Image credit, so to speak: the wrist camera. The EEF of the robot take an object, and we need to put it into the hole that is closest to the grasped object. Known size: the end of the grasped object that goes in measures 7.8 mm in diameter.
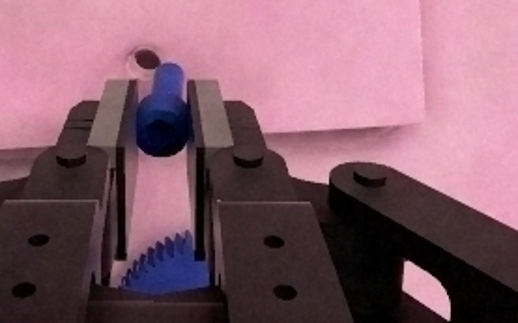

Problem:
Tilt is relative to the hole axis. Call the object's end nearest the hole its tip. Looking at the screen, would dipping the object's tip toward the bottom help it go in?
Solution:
Yes

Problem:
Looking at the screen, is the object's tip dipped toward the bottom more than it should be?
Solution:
No

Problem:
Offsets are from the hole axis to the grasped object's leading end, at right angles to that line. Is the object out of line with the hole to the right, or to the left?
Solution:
right

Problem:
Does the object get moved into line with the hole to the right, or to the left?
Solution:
left
